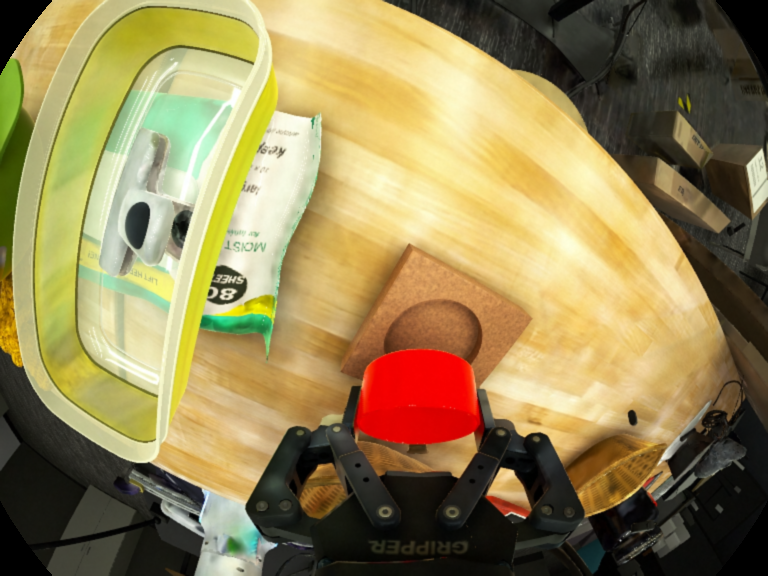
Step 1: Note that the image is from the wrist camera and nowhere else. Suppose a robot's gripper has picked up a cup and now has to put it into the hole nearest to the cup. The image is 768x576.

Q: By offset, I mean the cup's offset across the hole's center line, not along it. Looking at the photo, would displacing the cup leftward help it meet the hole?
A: No

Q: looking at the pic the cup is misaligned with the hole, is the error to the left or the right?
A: to the left

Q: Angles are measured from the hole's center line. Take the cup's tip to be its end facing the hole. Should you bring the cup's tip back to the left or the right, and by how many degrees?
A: The left, 13°

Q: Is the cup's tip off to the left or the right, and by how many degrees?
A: The right, 13°

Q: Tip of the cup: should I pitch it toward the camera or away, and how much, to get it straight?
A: Away, 21°
